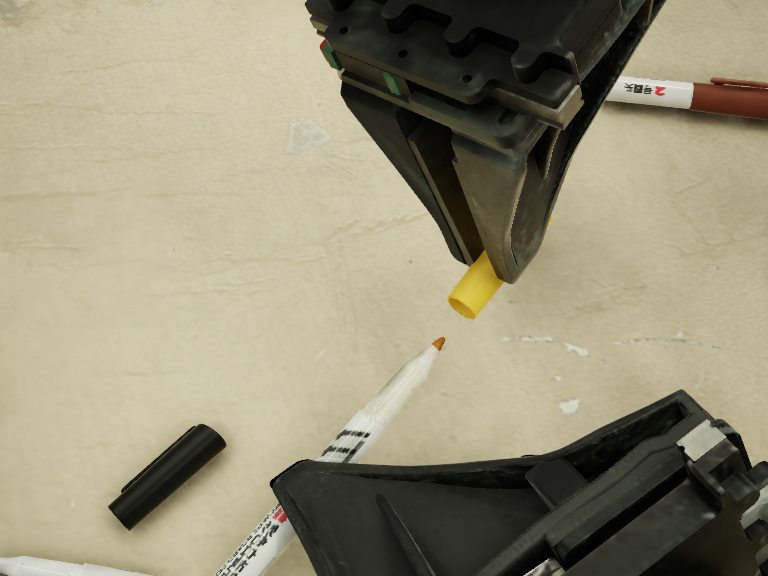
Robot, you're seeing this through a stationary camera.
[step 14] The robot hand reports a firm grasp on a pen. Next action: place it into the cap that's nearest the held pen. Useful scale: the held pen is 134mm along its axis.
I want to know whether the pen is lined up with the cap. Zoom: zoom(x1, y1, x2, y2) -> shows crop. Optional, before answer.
zoom(400, 250, 540, 390)
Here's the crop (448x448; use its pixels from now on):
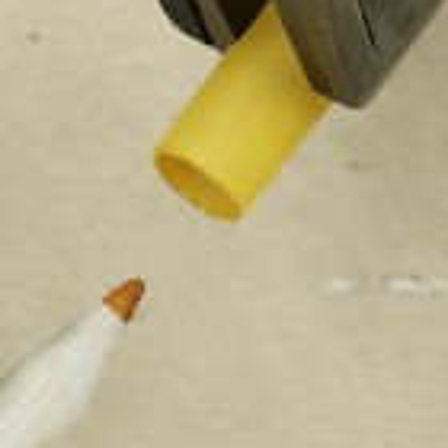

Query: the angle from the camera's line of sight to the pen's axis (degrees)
76

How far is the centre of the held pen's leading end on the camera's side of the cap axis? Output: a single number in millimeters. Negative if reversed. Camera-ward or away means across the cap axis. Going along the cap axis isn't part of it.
-1

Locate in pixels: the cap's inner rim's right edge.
[234, 216]

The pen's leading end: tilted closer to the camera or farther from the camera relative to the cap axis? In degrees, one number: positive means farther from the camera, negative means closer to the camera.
-2

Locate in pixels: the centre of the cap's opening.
[195, 186]

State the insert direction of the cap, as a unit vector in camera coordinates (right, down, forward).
[0.60, -0.75, 0.28]

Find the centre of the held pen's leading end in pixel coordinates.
[141, 280]

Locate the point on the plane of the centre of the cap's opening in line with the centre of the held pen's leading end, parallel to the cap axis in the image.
[204, 198]

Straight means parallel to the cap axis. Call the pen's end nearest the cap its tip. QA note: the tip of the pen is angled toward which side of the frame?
Right

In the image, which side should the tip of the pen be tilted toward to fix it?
Left

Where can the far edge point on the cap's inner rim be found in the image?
[186, 198]

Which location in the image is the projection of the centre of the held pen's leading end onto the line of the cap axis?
[132, 268]

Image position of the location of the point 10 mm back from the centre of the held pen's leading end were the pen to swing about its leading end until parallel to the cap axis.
[79, 361]

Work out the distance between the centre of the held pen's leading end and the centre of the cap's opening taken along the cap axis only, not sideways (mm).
10

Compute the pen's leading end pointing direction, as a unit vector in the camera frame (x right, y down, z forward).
[0.65, -0.72, 0.25]
